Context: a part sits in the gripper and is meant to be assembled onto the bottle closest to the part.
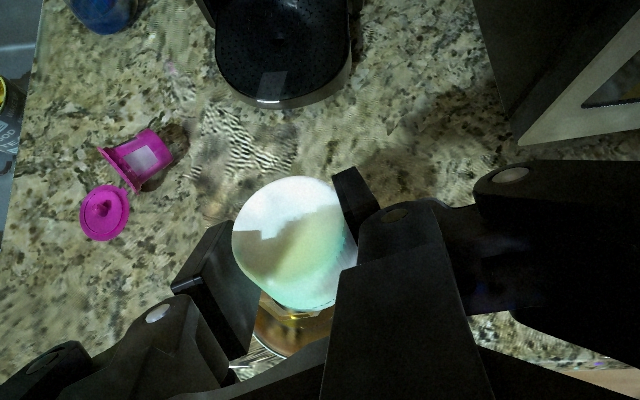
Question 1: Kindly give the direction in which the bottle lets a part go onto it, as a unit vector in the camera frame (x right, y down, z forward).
[0.09, 0.27, 0.96]
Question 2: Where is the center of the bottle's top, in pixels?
(290, 278)
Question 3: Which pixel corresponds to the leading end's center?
(312, 259)
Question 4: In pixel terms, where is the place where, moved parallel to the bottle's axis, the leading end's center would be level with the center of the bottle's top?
(315, 263)
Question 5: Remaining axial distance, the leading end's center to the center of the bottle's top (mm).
Can't tell exactly from nearly end-on: about 0 to 13 mm. A look from the side would settle it.
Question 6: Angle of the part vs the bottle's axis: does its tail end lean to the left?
yes
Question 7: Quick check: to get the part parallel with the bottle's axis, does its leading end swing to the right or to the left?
left
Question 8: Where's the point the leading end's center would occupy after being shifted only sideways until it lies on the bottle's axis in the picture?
(285, 276)
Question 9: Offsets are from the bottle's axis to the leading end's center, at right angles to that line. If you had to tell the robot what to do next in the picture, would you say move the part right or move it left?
I'd say move it left.
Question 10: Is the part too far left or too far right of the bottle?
right
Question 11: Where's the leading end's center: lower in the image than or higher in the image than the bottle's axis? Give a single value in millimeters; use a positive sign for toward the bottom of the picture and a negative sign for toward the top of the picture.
-4.8
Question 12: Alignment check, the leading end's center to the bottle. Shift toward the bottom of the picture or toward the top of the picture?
down
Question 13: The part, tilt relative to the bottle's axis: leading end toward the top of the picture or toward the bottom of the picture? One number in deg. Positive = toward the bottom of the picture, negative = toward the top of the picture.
13
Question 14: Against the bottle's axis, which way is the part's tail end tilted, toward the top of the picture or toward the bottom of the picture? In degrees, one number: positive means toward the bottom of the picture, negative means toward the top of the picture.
-13
